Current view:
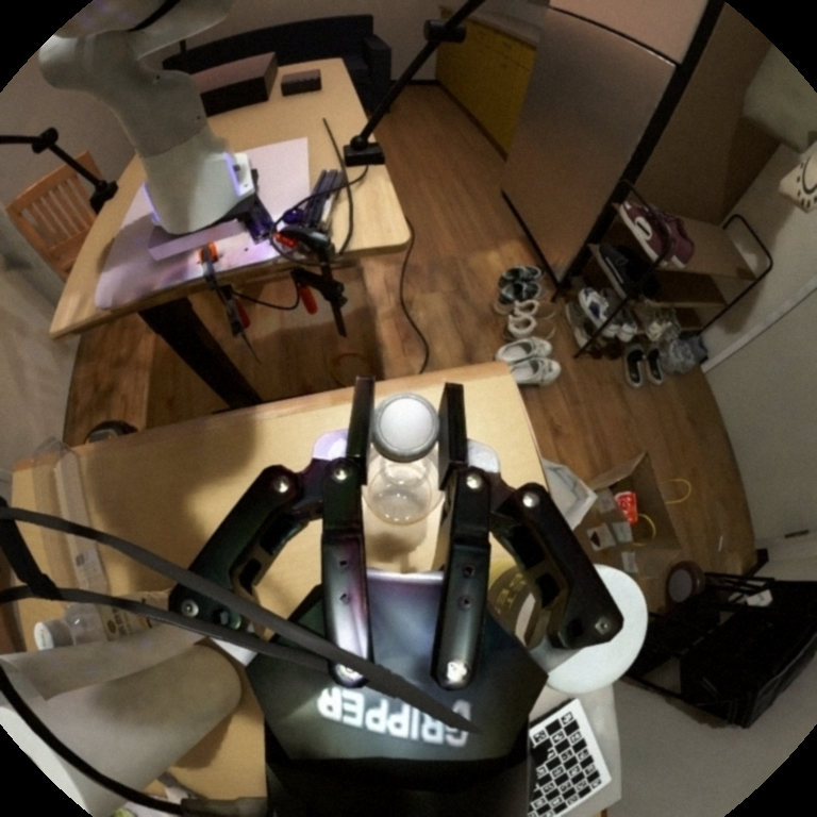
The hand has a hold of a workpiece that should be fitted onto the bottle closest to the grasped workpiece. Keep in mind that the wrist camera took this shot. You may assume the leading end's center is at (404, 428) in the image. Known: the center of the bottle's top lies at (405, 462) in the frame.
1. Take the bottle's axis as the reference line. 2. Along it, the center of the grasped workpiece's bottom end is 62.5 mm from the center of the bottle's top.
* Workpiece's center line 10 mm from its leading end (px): (406, 424)
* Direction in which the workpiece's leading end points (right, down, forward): [-0.07, 0.21, 0.97]
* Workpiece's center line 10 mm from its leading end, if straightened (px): (405, 420)
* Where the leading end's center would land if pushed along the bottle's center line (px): (400, 460)
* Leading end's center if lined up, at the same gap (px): (411, 431)
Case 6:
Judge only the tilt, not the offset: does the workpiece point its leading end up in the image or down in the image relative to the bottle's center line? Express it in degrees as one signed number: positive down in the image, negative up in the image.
-8
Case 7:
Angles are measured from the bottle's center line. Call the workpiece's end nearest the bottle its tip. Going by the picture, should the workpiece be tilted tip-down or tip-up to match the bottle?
tip-down
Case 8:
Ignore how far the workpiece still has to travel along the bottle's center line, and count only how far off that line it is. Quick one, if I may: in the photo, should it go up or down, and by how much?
Down, 1 mm
